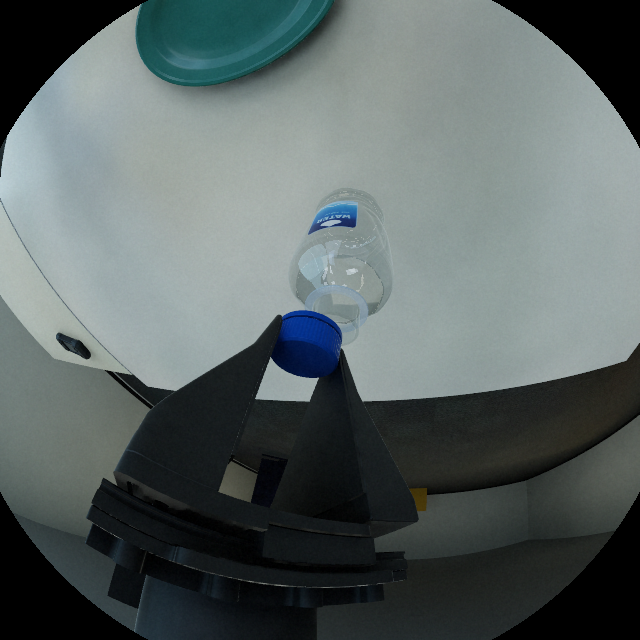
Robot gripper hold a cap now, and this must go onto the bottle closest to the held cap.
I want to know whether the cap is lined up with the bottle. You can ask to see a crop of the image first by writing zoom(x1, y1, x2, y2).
zoom(230, 260, 370, 400)
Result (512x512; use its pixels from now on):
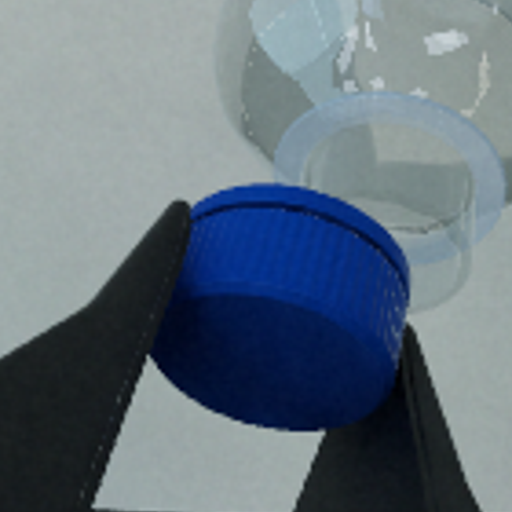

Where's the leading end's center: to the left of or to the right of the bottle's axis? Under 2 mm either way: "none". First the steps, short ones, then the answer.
Leading end at (290, 269), bottle at (377, 257)
Gap along the axis ≈ 3.9 mm
Pushed straight on, it lands at (296, 246)
Its miss has a component of 82.0 px left
Scale that way ≈ 7.9 px/mm
Offset = 82.0 / 7.9 = 10.4 mm
Answer: left

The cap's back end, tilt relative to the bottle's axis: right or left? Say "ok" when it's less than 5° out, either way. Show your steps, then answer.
Leading end at (290, 269)
10 mm back along its center line: (274, 333)
If it were straight, that would be at (275, 333)
The difference has a component of 1.2 px left
At about 8.5 px/mm, that's 1.2 / 8.5 = 0.1 mm
Its back end leans asin(0.1 / 10) = 1° that way, so its leading end points right
Answer: ok

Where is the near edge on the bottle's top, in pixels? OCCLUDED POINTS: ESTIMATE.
(394, 191)

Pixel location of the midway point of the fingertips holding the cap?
(282, 302)

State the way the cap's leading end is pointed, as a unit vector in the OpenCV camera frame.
[0.17, -0.72, 0.67]

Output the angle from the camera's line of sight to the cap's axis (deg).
51°

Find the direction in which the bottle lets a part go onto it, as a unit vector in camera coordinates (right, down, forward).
[0.15, -0.72, 0.68]

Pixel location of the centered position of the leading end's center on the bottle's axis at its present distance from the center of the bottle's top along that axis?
(373, 281)
